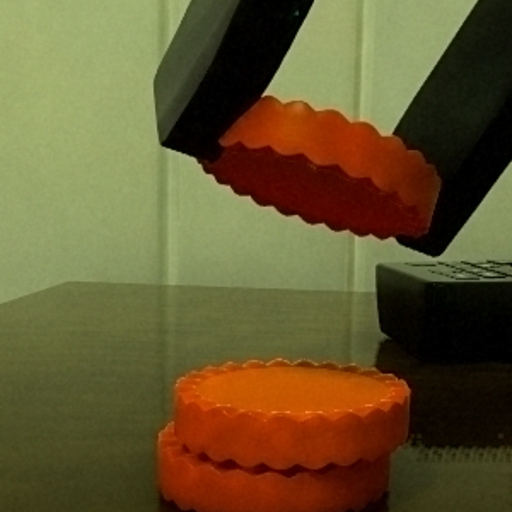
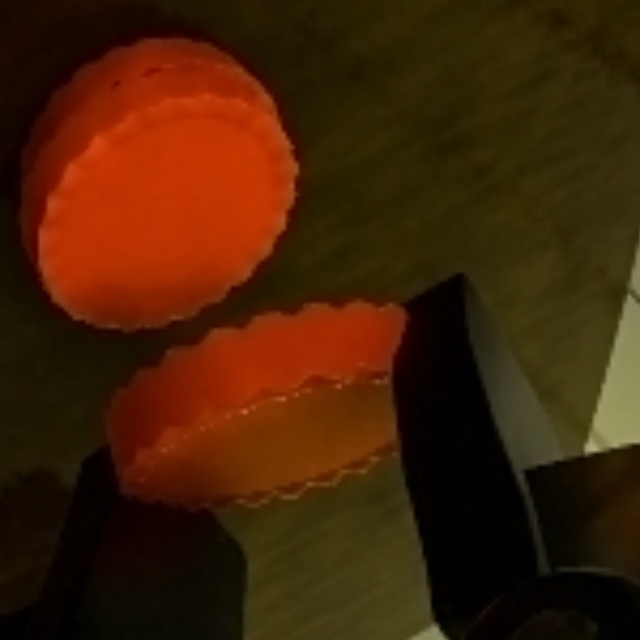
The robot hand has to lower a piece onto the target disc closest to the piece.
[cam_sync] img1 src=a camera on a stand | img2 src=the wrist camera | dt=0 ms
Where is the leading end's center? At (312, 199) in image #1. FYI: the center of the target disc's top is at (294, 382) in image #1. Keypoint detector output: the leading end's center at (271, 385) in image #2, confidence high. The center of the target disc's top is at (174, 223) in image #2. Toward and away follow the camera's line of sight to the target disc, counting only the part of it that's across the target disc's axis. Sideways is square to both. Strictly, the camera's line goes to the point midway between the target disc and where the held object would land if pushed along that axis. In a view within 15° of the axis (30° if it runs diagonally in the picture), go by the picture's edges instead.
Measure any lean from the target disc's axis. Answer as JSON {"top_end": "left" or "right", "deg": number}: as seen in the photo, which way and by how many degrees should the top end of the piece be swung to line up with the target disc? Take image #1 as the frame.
{"top_end": "left", "deg": 15}
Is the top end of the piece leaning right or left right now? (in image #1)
Right
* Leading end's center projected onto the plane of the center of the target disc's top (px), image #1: (307, 382)
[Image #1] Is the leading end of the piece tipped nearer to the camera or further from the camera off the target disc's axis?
Nearer
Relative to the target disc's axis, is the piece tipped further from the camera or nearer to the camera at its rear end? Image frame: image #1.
Further
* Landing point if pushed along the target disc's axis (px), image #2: (161, 231)
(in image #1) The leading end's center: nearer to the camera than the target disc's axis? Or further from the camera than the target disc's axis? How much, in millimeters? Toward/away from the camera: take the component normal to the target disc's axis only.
Further, 0.2 mm
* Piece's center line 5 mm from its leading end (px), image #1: (323, 164)
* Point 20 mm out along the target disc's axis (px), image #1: (298, 236)
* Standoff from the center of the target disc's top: 25.0 mm
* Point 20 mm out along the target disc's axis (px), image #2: (261, 340)
